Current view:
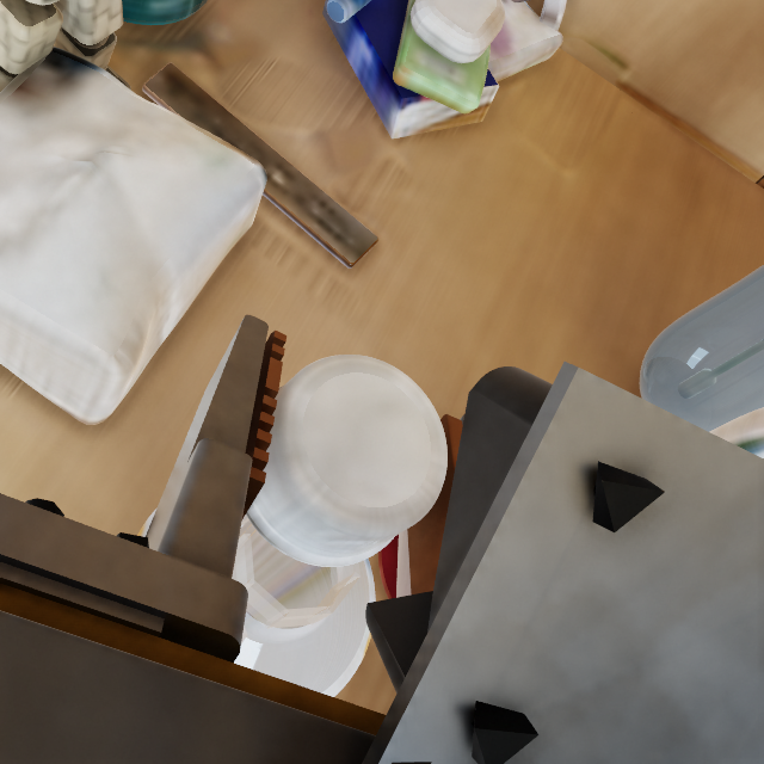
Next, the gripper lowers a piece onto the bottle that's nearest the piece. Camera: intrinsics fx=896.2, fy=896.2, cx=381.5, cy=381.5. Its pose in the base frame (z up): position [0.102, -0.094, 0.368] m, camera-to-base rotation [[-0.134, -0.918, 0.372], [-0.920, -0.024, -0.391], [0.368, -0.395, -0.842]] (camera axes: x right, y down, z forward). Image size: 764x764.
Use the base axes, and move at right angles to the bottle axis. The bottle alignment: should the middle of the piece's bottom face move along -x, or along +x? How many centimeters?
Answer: -x, 0.5 cm
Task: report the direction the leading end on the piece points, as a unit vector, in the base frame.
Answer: [0.02, 0.08, -1.00]
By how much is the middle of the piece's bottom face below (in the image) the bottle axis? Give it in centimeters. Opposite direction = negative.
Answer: -0.4
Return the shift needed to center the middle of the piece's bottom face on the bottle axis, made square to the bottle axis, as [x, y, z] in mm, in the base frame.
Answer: [-5.2, -7.3, 0.0]
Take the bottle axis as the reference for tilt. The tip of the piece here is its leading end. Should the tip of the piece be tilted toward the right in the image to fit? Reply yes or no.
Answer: yes
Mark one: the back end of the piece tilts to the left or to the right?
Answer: right
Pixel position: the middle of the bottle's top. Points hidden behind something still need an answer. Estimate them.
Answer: [302, 555]
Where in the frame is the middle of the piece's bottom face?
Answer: [322, 472]
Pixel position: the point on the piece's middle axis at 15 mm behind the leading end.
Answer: [363, 442]
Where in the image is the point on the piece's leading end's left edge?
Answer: [231, 458]
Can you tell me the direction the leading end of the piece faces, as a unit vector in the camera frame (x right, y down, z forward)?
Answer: [-0.45, 0.38, 0.81]
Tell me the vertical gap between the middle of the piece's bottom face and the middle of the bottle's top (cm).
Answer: 3.7 cm
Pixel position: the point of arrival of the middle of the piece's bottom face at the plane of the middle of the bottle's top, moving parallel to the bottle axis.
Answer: [263, 531]
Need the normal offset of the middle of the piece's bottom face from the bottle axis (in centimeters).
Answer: 0.9 cm
